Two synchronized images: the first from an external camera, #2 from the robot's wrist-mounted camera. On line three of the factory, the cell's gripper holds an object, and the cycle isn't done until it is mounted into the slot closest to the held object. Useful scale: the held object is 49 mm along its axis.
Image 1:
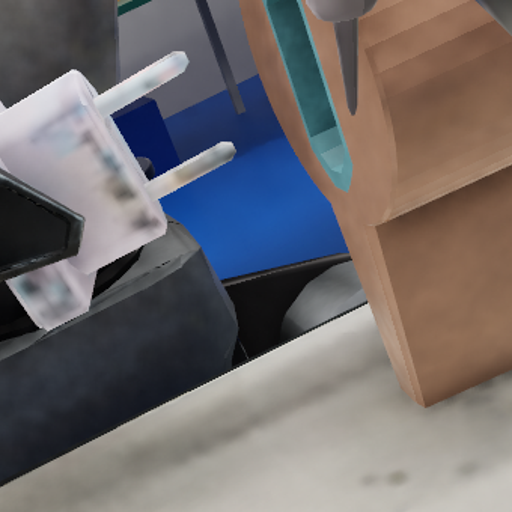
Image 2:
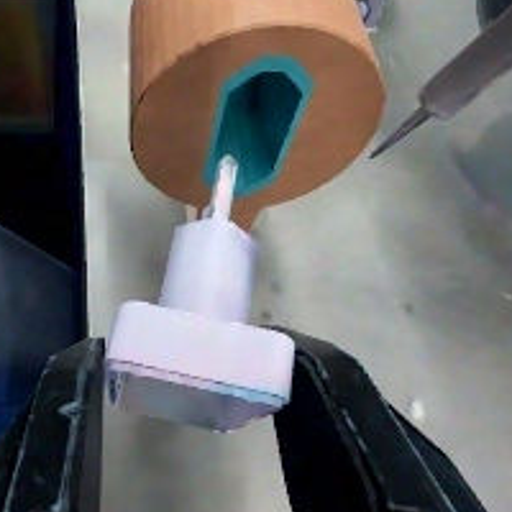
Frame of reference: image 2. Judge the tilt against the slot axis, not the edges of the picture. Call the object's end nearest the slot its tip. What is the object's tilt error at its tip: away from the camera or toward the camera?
The tip is off by 3° toward the camera.
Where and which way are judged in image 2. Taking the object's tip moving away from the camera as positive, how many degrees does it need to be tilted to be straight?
3°
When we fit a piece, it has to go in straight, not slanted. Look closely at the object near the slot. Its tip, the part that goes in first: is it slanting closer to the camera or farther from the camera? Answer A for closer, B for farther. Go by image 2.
A
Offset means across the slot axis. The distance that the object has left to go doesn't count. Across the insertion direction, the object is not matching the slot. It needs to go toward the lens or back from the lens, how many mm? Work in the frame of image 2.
Back from the lens, 3.6 mm.
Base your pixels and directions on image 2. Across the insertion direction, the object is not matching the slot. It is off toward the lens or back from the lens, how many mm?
Toward the lens, 3.6 mm.
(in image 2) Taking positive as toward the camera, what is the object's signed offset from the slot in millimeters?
+3.6 mm
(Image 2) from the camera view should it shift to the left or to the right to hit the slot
to the right
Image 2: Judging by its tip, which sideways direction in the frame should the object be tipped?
Left
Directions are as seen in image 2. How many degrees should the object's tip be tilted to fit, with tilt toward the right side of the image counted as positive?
-14°
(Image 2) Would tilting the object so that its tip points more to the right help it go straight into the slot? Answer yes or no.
no
